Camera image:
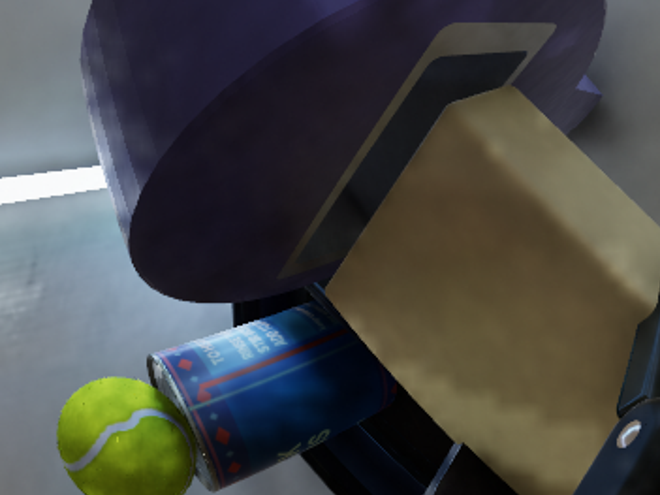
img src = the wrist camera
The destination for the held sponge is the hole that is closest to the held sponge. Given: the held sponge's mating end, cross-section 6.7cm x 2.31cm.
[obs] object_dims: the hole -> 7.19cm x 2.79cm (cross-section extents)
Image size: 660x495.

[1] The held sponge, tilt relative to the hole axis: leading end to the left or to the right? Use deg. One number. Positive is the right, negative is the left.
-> -8
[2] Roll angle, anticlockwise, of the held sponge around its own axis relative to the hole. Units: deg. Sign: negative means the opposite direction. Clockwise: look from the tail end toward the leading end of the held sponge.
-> -1
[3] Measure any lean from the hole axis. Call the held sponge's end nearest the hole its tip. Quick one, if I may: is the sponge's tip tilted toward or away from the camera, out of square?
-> Toward
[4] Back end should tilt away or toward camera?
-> toward
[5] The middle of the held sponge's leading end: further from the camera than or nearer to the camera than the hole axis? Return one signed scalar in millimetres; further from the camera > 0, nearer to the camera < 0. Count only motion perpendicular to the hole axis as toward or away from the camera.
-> 5.5
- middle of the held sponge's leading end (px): (405, 198)
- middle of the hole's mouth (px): (397, 172)
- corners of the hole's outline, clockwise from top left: (433, 56), (531, 50), (377, 237), (291, 265)
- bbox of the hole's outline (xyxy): [291, 50, 531, 265]
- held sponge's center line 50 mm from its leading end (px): (563, 366)
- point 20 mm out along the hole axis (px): (448, 248)
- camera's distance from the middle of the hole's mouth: 11.7 cm
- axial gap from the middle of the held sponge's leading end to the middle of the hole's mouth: 4.3 mm
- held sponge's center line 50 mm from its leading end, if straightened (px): (539, 387)
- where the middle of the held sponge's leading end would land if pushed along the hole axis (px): (395, 182)
